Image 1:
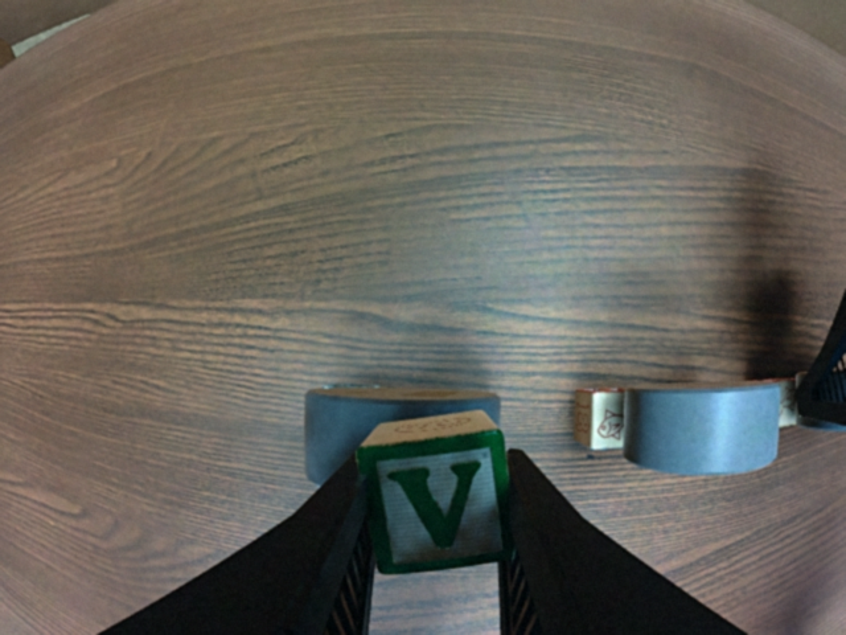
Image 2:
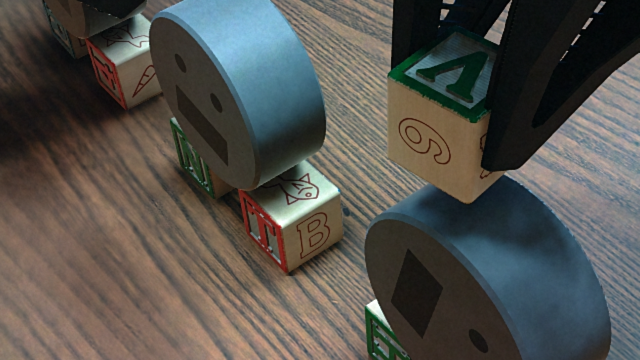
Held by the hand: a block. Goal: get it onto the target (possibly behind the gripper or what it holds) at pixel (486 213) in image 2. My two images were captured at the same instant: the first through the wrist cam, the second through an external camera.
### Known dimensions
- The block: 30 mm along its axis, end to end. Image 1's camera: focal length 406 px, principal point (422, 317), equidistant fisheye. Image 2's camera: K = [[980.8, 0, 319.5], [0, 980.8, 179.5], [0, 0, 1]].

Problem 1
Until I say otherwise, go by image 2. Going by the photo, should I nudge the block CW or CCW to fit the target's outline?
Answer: Nudge it 9° CW.
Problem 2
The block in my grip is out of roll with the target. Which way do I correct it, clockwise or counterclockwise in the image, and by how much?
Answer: Clockwise, by 9°.
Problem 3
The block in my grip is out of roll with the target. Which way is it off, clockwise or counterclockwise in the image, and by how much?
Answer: Counterclockwise, by 9°.
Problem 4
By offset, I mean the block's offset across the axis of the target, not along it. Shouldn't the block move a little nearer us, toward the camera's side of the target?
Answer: Yes
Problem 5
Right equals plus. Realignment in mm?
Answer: 8.9 mm
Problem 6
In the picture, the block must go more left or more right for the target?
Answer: More right
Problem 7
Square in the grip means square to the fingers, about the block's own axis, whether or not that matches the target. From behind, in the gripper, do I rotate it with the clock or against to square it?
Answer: with
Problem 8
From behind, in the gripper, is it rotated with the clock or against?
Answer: against
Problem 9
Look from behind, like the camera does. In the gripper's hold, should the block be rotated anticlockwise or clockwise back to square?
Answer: It should be rotated clockwise by 8 degrees.
